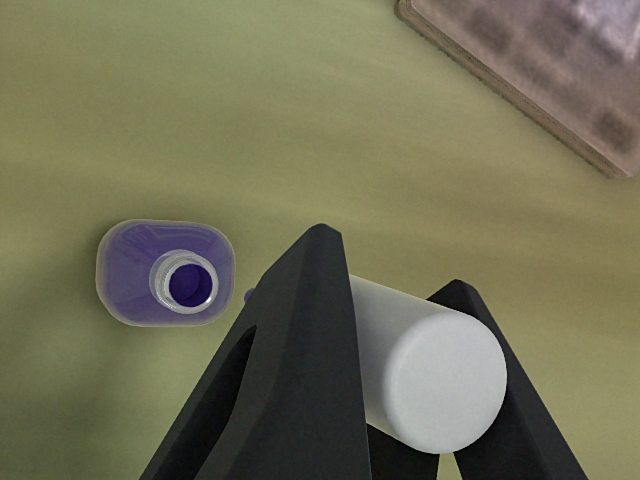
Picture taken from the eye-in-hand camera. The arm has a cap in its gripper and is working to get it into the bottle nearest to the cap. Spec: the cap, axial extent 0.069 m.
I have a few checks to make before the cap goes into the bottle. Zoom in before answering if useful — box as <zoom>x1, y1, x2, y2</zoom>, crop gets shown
<zoom>140, 210, 290, 360</zoom>
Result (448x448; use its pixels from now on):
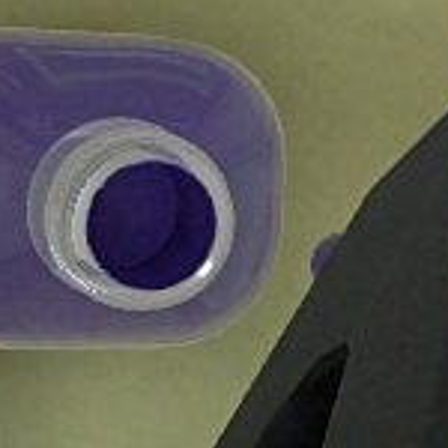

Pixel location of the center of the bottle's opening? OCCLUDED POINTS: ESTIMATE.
(152, 225)

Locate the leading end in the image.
(335, 261)

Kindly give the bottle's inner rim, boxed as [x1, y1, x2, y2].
[87, 161, 215, 289]

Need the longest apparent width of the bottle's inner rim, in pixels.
130

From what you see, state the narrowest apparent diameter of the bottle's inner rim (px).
124

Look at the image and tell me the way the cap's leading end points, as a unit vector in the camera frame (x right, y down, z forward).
[-0.36, -0.05, 0.93]

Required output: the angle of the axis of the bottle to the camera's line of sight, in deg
13

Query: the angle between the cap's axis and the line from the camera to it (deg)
18

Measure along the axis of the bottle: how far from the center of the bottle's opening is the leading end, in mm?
Can't tell exactly when looking along the axis: roughly 13 to 29 mm. A look from the side would settle it.

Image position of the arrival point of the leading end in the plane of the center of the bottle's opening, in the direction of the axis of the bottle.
(241, 219)
